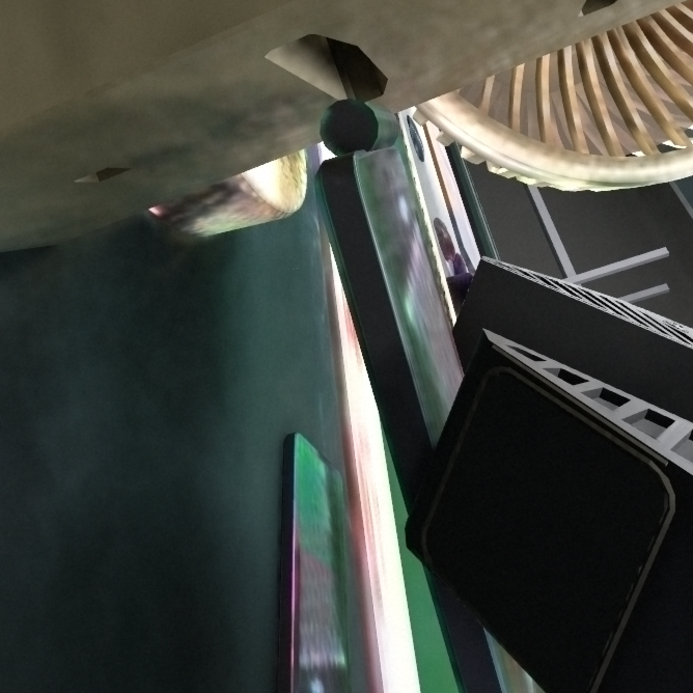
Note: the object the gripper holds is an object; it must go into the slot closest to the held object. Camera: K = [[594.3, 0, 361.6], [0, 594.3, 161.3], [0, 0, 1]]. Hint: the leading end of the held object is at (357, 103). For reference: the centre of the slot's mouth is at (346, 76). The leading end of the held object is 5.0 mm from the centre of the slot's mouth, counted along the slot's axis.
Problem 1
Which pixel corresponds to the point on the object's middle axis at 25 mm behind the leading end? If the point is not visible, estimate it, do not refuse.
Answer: (398, 248)
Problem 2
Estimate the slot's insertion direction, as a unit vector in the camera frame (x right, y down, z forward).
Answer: [-0.33, -0.94, 0.11]
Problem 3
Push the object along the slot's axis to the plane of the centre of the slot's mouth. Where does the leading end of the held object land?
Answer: (347, 75)
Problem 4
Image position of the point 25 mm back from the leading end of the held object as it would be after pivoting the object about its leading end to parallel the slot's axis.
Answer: (408, 246)
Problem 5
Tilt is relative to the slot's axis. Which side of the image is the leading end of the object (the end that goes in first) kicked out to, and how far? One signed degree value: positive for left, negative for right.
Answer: -3.6°
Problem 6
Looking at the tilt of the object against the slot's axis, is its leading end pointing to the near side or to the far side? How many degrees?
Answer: 6.1° to the near side
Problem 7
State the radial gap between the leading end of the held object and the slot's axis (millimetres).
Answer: 0.2
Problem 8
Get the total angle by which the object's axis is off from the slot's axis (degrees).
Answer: 7.1
